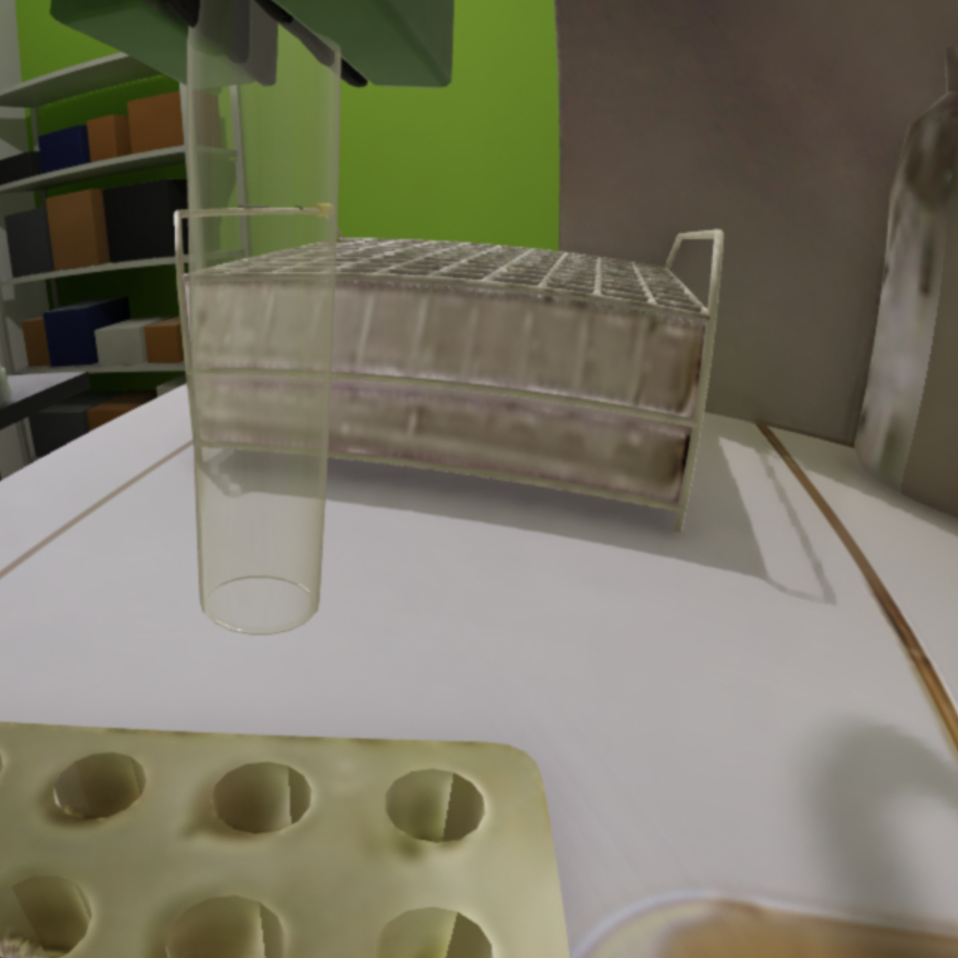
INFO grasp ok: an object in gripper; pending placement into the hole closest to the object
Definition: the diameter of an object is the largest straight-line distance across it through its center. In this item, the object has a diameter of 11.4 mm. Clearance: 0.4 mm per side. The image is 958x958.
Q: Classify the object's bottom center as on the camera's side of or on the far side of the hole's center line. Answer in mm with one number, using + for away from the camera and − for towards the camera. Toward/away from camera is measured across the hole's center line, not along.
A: -2.6

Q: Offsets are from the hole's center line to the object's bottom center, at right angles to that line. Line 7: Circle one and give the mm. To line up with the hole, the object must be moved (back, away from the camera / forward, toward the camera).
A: Back, away from the camera, 2.6 mm

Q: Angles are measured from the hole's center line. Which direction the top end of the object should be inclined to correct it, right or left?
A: It should be inclined to the left.

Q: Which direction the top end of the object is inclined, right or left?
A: It is inclined to the right.

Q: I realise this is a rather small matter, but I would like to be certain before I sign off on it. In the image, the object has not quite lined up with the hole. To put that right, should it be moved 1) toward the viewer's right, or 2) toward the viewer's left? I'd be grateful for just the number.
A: 2

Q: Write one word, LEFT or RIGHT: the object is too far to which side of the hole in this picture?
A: RIGHT

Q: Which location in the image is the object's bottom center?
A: (259, 604)

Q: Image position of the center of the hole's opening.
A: (261, 795)

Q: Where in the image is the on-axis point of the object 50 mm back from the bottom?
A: (264, 38)

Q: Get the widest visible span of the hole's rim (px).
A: 100 px

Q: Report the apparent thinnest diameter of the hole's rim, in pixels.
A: 71 px

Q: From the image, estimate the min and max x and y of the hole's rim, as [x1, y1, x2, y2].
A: [211, 762, 311, 833]

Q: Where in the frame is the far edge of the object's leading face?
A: (257, 575)

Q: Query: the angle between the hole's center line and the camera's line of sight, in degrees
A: 45°

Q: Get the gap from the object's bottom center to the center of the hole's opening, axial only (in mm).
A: 28.2 mm

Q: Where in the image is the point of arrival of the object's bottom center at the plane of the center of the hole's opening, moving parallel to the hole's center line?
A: (274, 810)

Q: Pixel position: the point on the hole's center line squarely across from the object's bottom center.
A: (243, 592)
